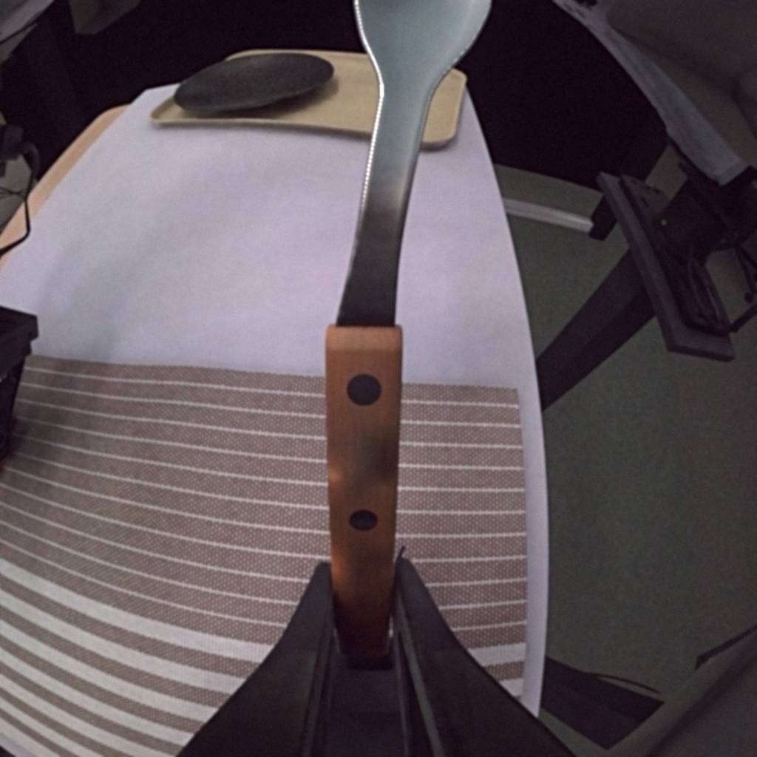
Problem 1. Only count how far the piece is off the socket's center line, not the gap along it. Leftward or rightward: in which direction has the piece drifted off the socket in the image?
Leftward
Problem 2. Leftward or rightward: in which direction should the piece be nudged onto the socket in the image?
Rightward
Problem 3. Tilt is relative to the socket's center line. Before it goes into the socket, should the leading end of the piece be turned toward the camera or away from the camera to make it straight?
toward
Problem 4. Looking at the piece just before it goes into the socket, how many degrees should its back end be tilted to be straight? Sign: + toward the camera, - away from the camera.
-13°
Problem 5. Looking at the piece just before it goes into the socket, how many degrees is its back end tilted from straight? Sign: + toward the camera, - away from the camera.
+13°
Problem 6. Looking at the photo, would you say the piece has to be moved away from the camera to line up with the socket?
Yes
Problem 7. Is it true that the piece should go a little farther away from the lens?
Yes
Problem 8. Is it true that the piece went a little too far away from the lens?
No
